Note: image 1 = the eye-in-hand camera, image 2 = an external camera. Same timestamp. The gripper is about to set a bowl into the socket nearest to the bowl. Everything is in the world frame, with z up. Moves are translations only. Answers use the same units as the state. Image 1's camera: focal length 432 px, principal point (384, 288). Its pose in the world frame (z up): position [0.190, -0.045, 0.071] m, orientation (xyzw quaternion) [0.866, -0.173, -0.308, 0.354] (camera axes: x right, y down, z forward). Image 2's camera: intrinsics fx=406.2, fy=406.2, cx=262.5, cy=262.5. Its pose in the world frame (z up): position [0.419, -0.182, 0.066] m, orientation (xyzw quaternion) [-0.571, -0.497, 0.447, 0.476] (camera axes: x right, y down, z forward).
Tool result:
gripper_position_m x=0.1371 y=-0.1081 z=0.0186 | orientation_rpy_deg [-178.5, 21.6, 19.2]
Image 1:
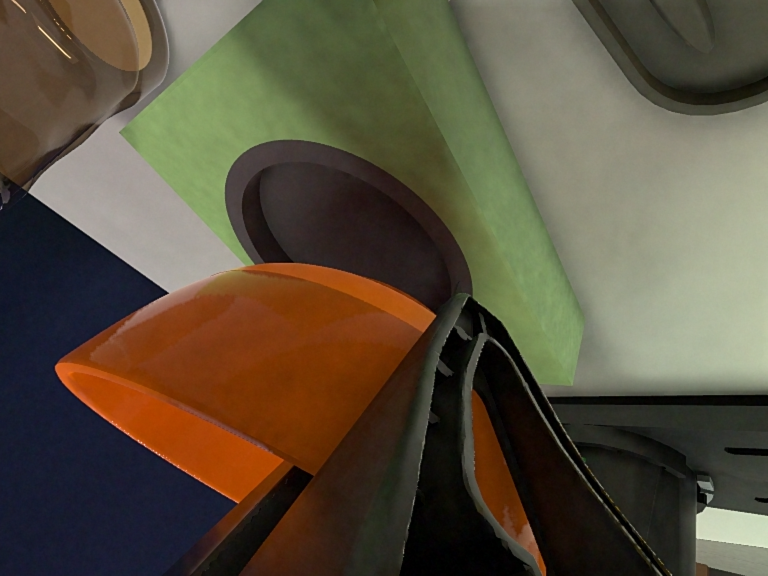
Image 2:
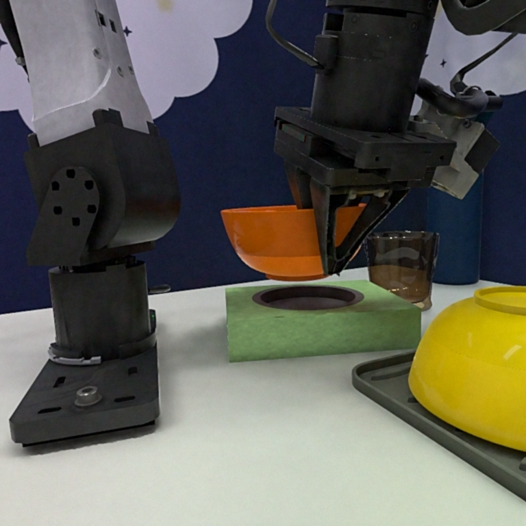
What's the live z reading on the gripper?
0.0186

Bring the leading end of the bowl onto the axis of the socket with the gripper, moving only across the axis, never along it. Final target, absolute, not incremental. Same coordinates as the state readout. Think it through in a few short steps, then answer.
Now at x=0.1371 y=-0.1081 z=0.0186
Move by x=-0.0227 y=0.0121 z=0.0000
x: 0.1371 - 0.0227 = 0.1144
y: -0.1081 + 0.0121 = -0.0960
z: 0.0186 + 0.0000 = 0.0186
=> x=0.1144 y=-0.0960 z=0.0186
